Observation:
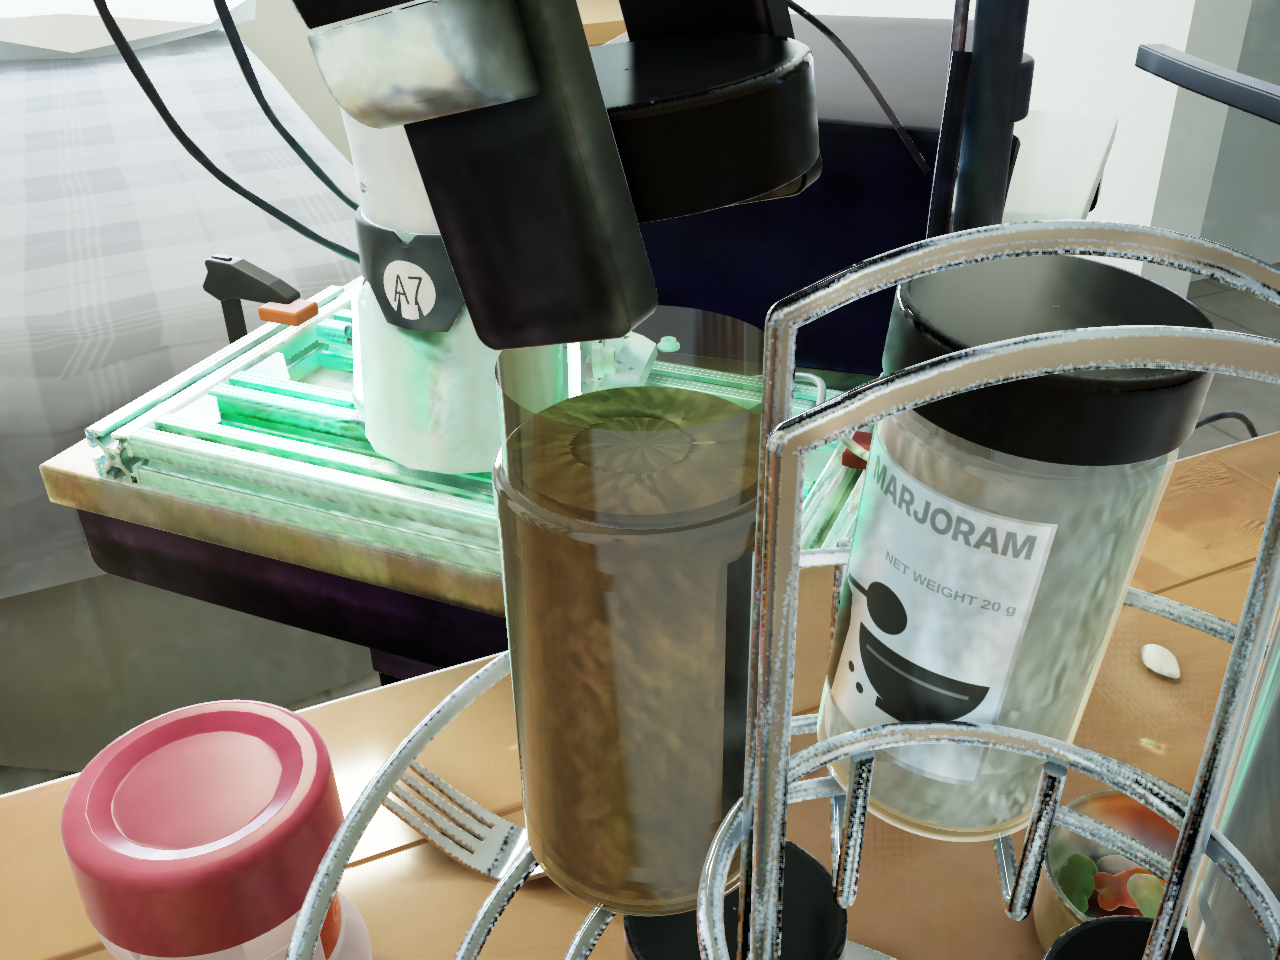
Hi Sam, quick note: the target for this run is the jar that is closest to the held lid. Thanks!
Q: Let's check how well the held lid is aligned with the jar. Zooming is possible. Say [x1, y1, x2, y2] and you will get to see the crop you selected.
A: [320, 30, 930, 640]
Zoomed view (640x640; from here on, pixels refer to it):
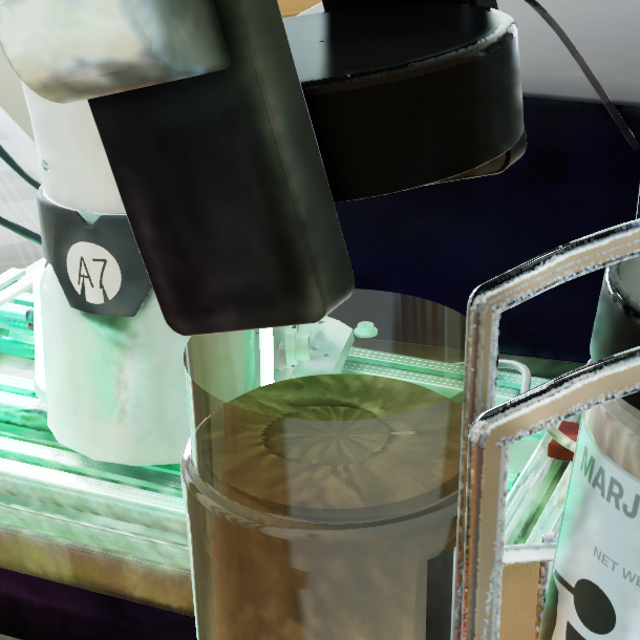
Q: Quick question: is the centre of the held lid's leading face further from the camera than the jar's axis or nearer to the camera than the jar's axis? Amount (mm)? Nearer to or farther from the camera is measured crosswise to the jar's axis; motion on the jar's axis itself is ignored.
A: 0.1 mm nearer
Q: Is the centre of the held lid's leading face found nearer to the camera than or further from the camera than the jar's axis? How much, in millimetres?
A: 0.1 mm nearer
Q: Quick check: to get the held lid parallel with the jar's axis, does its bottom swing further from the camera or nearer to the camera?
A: Further
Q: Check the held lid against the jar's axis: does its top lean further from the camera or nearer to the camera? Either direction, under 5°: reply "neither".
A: neither
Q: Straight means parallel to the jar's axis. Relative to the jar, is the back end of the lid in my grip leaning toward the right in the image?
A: No
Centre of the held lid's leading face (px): (335, 148)
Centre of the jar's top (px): (338, 434)
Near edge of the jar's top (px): (339, 507)
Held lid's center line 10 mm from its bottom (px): (324, 63)
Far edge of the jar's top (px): (337, 373)
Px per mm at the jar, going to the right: 7.4
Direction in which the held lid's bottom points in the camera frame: [0.13, 0.87, 0.48]
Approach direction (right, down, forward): [0.02, 0.86, 0.51]
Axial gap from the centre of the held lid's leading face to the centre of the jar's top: 39.1 mm
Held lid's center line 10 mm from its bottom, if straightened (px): (333, 63)
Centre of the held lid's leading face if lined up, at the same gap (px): (332, 148)
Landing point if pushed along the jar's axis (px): (341, 434)
